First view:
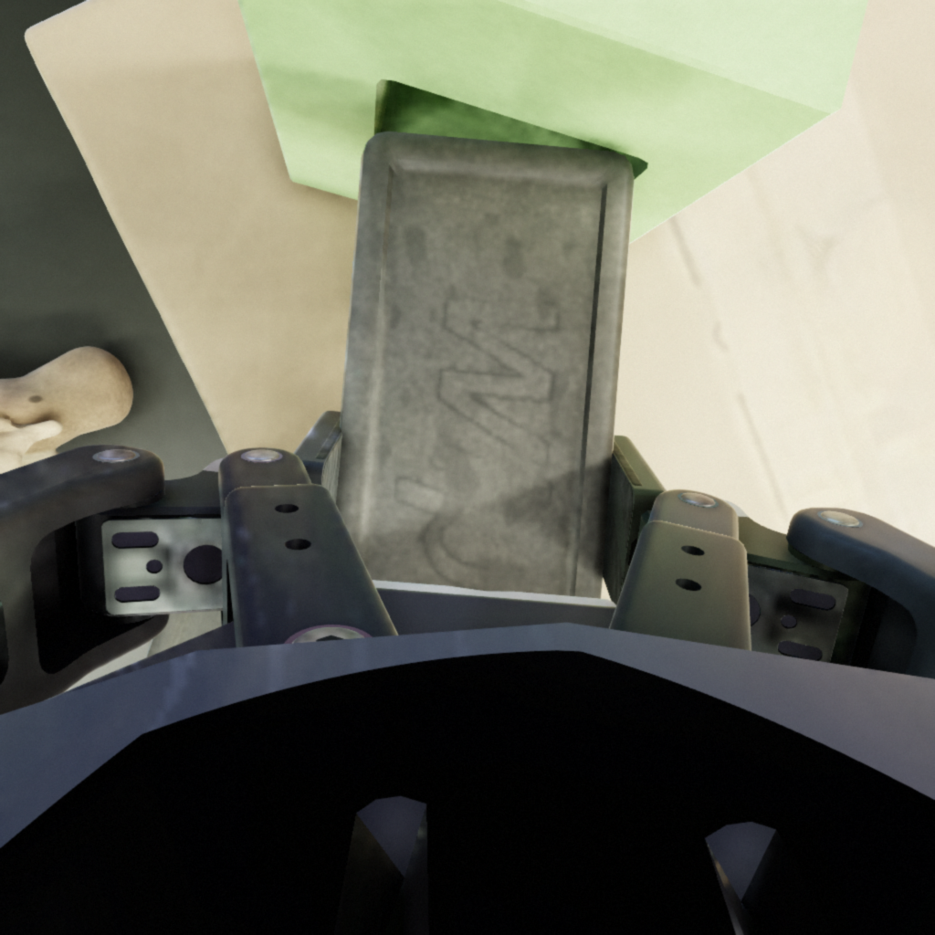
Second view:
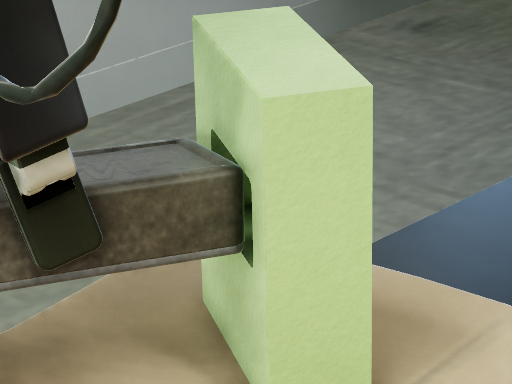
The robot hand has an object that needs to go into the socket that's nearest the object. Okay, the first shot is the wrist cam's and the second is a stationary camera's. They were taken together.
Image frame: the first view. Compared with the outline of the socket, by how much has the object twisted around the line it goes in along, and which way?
Anticlockwise, 7°.
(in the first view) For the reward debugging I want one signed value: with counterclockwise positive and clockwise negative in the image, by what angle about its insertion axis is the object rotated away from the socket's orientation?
7°
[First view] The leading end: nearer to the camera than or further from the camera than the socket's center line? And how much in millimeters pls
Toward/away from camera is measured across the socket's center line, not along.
nearer, 1.8 mm
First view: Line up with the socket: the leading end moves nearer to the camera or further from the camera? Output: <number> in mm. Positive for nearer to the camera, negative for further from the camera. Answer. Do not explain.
-1.8
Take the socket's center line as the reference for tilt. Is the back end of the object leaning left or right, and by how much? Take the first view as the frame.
Right, 9°
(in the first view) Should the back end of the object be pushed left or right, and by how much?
Left, 9°
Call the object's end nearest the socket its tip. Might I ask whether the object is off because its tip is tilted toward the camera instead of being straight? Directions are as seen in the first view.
No
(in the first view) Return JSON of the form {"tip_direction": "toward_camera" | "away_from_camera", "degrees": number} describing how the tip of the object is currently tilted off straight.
{"tip_direction": "away_from_camera", "degrees": 2}
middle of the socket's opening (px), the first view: (503, 151)
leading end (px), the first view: (496, 167)
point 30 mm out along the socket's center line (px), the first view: (469, 296)
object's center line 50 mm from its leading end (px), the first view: (477, 415)
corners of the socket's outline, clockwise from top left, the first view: (376, 75), (654, 162), (599, 210), (373, 142)
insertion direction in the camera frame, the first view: [0.23, -0.97, -0.03]
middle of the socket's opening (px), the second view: (231, 196)
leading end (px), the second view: (218, 192)
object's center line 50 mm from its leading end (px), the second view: (76, 212)
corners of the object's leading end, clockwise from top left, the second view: (190, 137), (246, 167), (248, 251), (193, 215)
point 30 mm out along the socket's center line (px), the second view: (144, 207)
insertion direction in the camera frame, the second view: [0.96, -0.12, 0.24]
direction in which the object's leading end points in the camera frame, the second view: [0.91, -0.13, 0.39]
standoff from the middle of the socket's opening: 4.1 mm
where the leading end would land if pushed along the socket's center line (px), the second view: (230, 190)
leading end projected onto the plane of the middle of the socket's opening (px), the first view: (501, 147)
